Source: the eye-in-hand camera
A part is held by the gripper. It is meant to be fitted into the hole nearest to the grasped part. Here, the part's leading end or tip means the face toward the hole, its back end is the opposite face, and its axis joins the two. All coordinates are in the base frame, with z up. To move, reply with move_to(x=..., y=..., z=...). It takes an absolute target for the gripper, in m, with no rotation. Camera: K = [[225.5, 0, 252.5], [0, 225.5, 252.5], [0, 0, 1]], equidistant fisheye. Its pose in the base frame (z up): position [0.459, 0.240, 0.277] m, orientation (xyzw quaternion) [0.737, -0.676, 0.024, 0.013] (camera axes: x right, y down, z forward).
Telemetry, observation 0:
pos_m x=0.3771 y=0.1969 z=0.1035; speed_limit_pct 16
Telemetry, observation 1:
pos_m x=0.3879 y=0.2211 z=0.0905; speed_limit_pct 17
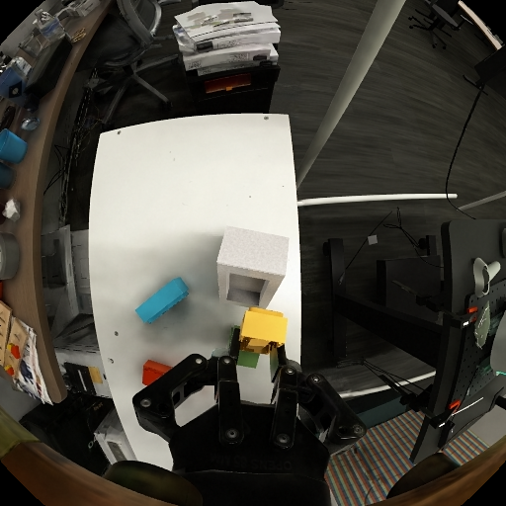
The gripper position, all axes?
x=0.3879 y=0.2211 z=0.0905

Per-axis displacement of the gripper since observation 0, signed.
x=0.0108 y=0.0242 z=-0.0130
